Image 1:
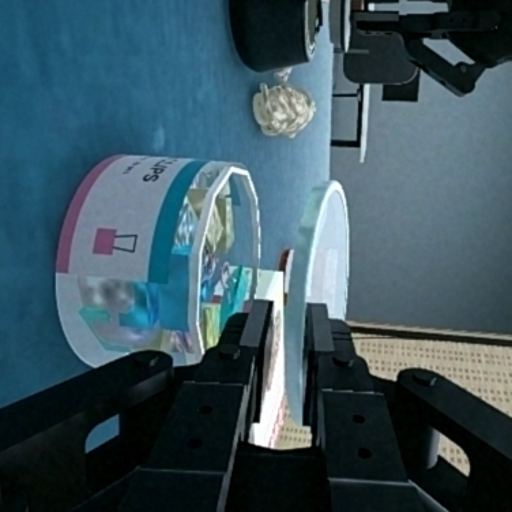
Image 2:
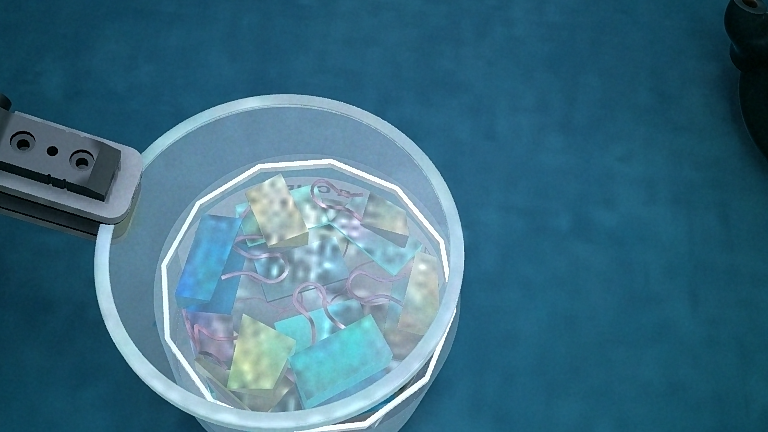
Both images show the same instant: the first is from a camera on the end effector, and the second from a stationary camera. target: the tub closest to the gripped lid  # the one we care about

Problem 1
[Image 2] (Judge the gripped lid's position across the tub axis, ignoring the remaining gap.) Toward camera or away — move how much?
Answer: 4.5 mm away from the camera.

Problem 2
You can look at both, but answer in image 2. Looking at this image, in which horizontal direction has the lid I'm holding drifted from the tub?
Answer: To the left.

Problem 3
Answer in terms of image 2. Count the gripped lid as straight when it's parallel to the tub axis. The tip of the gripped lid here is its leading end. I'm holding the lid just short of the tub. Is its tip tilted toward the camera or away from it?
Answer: Toward the camera.

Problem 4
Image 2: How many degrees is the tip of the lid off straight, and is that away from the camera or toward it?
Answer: 2°, toward the camera

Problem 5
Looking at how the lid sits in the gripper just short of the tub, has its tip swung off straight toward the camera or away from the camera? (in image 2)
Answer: Its tip has swung 2° toward the camera.

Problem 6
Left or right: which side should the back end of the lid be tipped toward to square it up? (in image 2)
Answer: Right

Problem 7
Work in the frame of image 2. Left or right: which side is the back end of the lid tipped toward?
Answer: Left

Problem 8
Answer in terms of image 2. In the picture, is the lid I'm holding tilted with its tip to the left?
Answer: No
